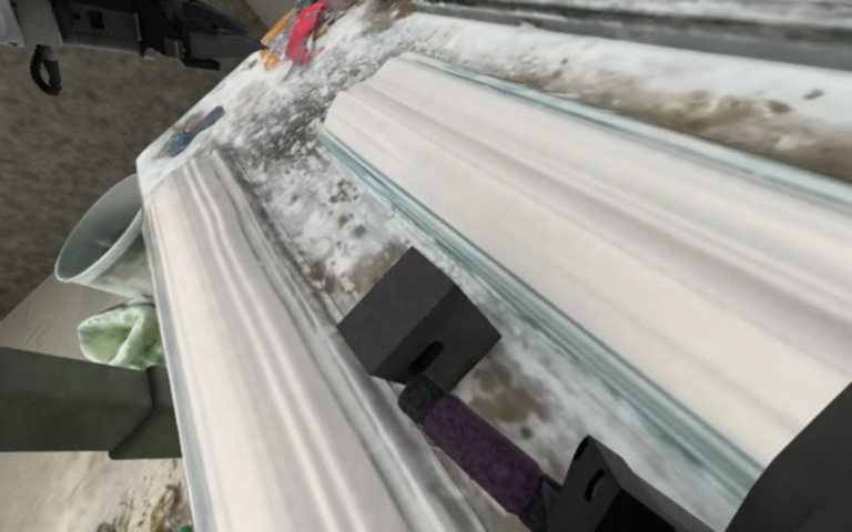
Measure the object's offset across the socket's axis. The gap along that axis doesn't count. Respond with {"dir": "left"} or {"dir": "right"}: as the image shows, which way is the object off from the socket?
{"dir": "left"}
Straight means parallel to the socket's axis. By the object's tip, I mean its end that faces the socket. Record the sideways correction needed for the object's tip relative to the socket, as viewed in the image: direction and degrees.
Right, 10°
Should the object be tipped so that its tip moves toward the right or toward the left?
Its tip should move toward the right.
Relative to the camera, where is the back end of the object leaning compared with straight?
Away from the camera
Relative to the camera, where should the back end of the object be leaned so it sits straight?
Toward the camera
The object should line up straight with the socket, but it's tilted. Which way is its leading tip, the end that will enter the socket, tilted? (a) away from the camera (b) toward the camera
b
